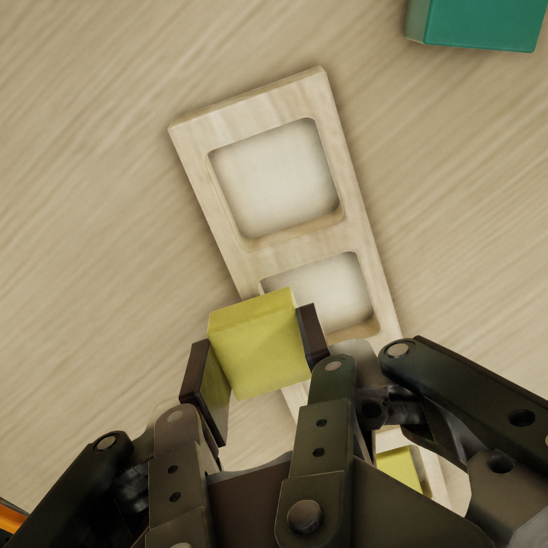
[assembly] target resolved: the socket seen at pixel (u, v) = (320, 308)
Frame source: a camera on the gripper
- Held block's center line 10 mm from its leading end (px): [263, 346]
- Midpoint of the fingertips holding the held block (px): [261, 341]
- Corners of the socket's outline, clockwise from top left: [254, 281], [356, 248], [382, 333], [287, 362]
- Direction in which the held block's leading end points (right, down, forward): [-0.04, -0.41, 0.91]
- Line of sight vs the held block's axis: 30 degrees
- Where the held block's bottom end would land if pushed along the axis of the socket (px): [263, 325]

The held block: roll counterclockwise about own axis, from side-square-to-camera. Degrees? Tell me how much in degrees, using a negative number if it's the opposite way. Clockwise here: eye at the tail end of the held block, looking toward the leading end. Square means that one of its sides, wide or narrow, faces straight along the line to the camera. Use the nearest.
18

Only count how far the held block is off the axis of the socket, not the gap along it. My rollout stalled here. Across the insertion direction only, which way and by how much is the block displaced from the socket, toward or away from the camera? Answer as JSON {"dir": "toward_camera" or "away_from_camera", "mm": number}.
{"dir": "away_from_camera", "mm": 4.5}

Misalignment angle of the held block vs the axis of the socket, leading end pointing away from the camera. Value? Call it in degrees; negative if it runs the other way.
3
